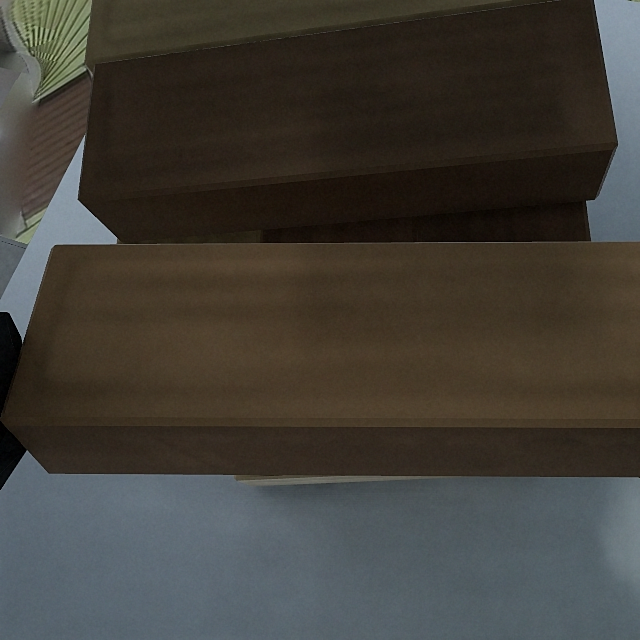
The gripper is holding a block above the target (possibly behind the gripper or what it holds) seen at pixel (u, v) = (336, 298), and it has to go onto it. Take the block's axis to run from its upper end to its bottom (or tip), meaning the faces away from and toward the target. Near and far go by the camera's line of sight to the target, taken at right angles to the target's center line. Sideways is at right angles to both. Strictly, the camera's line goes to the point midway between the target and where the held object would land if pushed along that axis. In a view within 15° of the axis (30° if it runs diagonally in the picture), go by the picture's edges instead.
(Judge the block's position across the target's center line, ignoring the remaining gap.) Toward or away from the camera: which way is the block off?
Toward the camera

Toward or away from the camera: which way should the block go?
Away from the camera

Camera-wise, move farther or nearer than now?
Farther

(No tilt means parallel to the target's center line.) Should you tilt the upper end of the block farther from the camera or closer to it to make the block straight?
closer

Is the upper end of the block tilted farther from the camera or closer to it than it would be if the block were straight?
farther

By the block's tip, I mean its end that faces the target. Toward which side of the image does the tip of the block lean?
Left

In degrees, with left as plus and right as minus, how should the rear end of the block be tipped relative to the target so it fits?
+14°

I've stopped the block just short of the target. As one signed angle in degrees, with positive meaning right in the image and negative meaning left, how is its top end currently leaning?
14°
